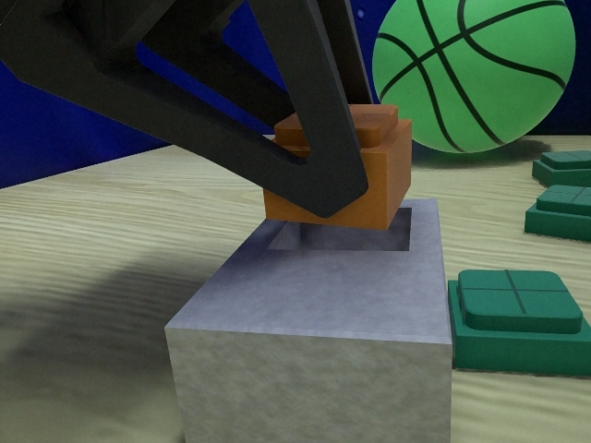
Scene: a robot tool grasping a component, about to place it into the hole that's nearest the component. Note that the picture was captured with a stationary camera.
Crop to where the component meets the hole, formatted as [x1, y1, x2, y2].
[160, 40, 460, 340]
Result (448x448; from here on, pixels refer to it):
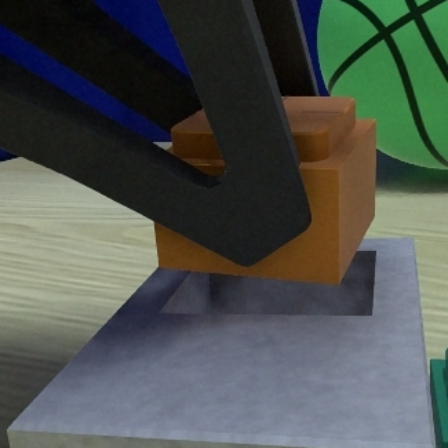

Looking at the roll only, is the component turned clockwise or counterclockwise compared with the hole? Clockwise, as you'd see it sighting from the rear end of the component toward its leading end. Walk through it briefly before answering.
Across its leading end, its midline runs from (193,234) to (359,247)
Matched to the hole, that would run from (189,239) to (360,241)
So it's rolled about 9° clockwise
Answer: clockwise

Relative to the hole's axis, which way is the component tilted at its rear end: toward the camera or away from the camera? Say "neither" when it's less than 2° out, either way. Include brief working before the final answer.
If it were straight, the component would be seen about 74° from end-on
It's seen about 68° from end-on
Its rear end leans 74 - 68 = 6° toward the camera, so its leading end points away from the camera
Answer: toward

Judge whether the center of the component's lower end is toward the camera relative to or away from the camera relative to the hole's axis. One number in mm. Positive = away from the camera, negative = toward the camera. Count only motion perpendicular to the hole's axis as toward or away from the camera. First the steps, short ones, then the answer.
Leading end at (272,240), hole at (276,279)
Gap along the axis ≈ 7.4 mm
Pushed straight in, it lands at (274,278)
Its miss has a component of 0.8 px away from the camera
Scale that way ≈ 1.73 px/mm
Offset = 0.8 / 1.73 = 0.5 mm
Answer: +0.5

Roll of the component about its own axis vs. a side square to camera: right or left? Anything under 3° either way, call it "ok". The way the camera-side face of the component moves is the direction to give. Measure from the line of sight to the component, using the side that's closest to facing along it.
left

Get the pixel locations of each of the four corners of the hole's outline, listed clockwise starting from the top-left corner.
(206,252), (376,250), (372,316), (158,313)

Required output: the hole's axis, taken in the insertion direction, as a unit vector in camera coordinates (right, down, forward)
[0.08, 0.95, 0.31]

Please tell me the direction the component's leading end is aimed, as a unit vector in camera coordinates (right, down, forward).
[0.08, 0.91, 0.41]

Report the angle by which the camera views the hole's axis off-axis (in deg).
71°
